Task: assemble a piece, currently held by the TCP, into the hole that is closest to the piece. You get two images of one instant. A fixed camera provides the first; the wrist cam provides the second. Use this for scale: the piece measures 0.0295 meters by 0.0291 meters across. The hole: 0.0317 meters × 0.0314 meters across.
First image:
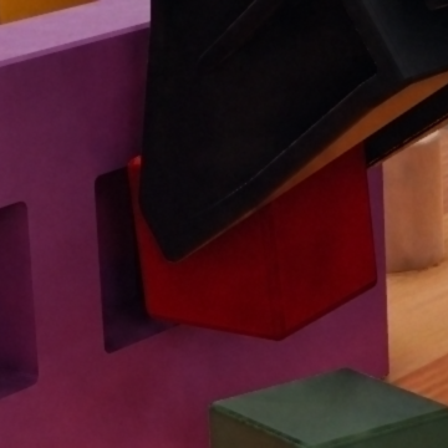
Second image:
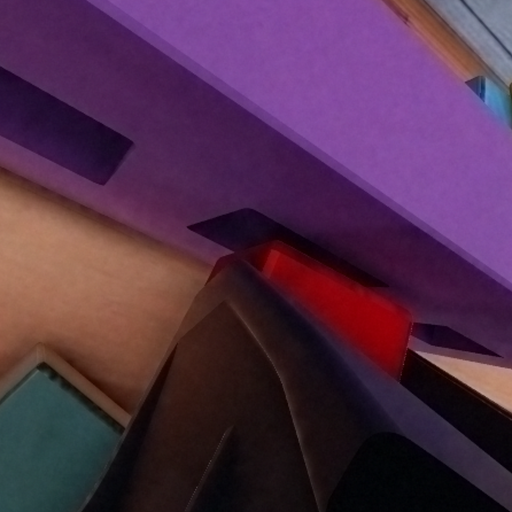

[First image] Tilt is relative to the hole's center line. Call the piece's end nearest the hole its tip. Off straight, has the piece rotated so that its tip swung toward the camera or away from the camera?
Away from the camera
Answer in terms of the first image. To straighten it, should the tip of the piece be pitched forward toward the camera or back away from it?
The tip should be pitched forward toward the camera.
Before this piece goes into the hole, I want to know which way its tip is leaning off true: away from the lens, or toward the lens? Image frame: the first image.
Away from the lens
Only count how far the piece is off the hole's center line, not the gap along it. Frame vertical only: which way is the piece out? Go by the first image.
Toward the top
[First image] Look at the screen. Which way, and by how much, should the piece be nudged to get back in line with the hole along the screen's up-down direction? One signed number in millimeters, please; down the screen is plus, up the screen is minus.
+6 mm
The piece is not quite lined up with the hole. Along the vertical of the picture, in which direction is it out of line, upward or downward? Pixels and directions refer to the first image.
Upward
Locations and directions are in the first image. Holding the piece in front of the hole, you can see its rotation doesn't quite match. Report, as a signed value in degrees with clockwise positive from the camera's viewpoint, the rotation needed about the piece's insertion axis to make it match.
+6 degrees
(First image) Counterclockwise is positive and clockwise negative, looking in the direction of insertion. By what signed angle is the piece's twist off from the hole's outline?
+6°
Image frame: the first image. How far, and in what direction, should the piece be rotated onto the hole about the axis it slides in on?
6 degrees clockwise
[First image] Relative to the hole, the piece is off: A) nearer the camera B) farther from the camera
B
